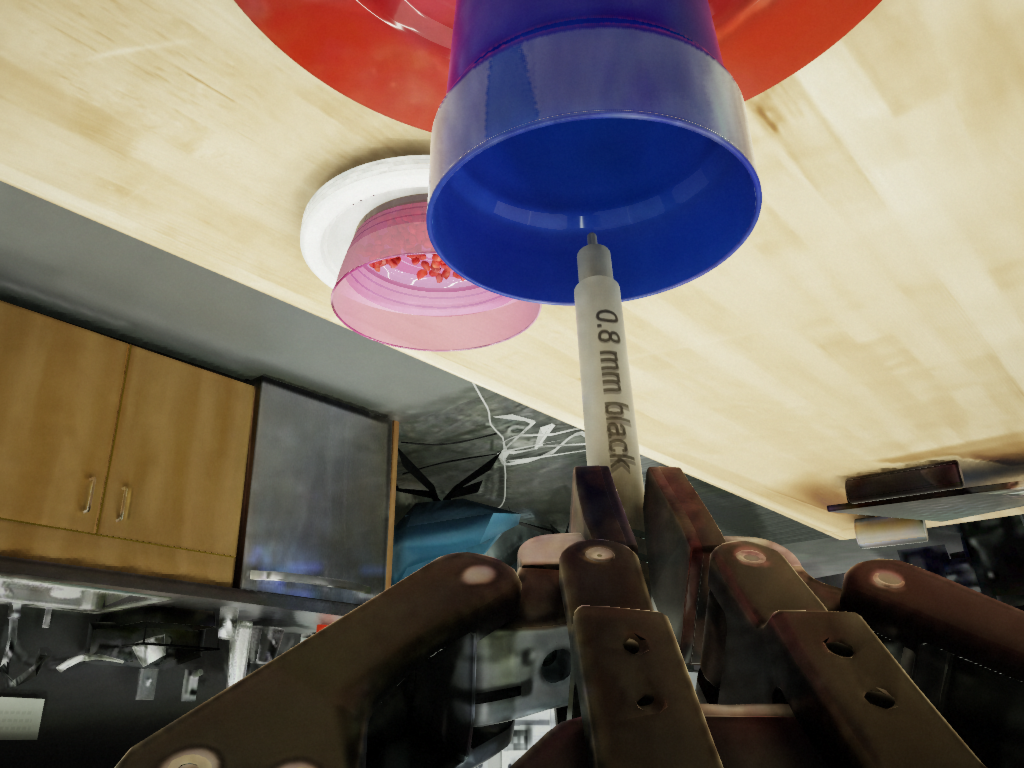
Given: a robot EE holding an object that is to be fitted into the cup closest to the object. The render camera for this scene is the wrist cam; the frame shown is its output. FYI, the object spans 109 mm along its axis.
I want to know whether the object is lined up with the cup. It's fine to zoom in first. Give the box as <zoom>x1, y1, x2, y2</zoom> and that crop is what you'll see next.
<zoom>290, 0, 900, 610</zoom>
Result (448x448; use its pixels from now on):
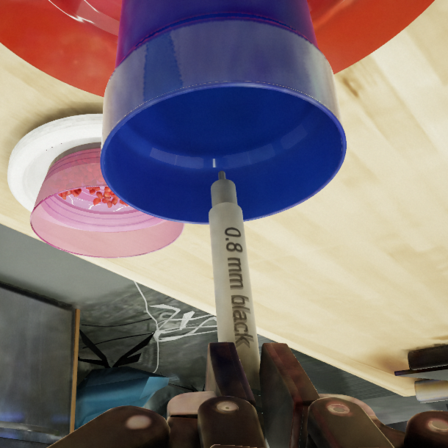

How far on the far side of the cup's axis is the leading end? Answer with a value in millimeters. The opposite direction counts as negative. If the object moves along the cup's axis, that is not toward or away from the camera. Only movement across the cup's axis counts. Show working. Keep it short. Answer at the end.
Leading end at [221, 171], cup at [221, 165]
Gap along the axis ≈ 2.3 mm
Pushed straight in, it lands at [221, 166]
Its miss has a component of 0.4 px to the far side
Scale that way ≈ 1.51 px/mm
Offset = 0.4 / 1.51 = 0.3 mm
=> 0.3

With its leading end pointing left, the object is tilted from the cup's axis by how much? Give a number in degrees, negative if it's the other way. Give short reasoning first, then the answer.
Leading end at [221, 171]
50 mm back along its center line: [232, 282]
If it were straight, that would be at [229, 299]
The difference has a component of 3.9 px right
At about 3.1 px/mm, that's 3.9 / 3.1 = 1.3 mm
Its rear end leans asin(1.3 / 50) = 1° that way, so its leading end points left
=> 1

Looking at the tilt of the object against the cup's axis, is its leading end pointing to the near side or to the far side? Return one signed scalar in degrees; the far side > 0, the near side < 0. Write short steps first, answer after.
If it were straight, the object would be seen about 58° from end-on
It's seen about 44° from end-on
Its rear end leans 58 - 44 = 14° to the near side, so its leading end points to the far side
=> 14
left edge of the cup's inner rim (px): [106, 175]
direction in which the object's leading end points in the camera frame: [-0.01, -0.81, 0.59]
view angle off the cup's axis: 57°
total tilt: 13°
